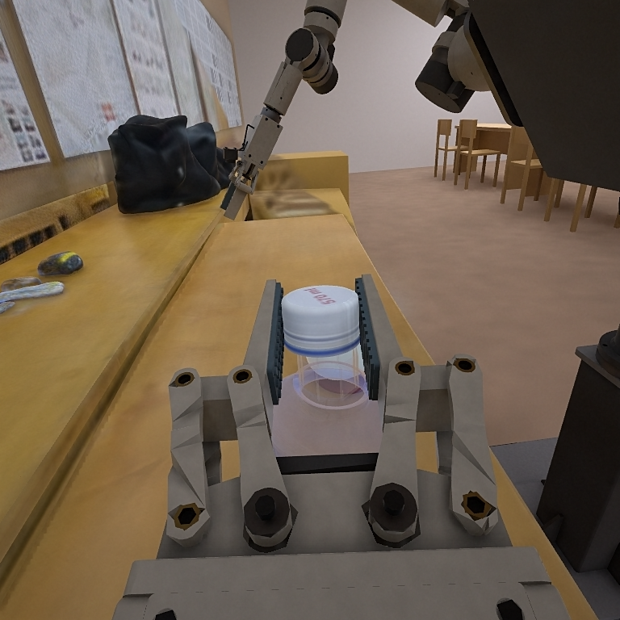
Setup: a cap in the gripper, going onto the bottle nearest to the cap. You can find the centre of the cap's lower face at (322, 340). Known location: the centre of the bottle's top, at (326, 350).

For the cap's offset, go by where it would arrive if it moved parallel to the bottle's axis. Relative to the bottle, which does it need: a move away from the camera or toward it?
toward
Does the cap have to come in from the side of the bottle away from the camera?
Yes
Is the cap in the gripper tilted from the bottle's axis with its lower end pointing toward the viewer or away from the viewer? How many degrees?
7° toward
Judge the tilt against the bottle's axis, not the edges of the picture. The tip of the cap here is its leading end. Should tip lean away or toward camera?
away
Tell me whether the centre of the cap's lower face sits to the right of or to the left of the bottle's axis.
Left
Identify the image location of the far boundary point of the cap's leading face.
(321, 325)
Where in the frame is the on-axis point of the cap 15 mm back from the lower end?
(320, 308)
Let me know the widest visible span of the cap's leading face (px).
76
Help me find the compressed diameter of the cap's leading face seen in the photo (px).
32
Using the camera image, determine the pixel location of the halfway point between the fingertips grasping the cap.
(319, 297)
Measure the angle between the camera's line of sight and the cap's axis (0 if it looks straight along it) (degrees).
65
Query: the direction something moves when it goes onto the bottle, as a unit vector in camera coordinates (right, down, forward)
[0.07, 0.89, 0.45]
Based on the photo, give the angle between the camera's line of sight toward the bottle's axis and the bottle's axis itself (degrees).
57
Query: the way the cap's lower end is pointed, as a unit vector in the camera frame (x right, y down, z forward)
[0.07, 0.94, 0.35]
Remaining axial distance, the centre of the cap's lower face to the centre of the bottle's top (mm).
3.7 mm
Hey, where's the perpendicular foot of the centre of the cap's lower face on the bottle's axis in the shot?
(326, 343)
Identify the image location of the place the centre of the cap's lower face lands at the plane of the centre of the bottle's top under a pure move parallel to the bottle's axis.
(322, 347)
